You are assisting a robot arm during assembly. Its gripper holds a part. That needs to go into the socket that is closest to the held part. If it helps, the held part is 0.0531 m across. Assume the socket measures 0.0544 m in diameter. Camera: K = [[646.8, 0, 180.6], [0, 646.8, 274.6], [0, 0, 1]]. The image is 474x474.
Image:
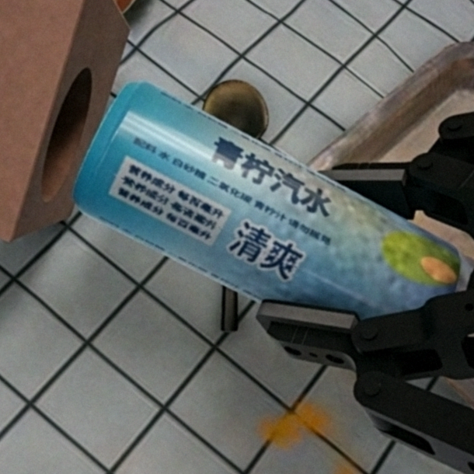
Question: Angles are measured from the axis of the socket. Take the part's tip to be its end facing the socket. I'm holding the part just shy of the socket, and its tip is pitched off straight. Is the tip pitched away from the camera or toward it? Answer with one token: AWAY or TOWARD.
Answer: TOWARD

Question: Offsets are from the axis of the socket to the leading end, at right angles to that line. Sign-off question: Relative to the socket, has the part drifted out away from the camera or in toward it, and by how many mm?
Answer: In toward the camera, 18.6 mm

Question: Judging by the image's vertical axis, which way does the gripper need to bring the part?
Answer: Down

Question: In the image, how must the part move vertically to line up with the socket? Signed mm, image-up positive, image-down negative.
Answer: -2.4 mm

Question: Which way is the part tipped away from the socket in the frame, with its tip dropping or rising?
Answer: rising
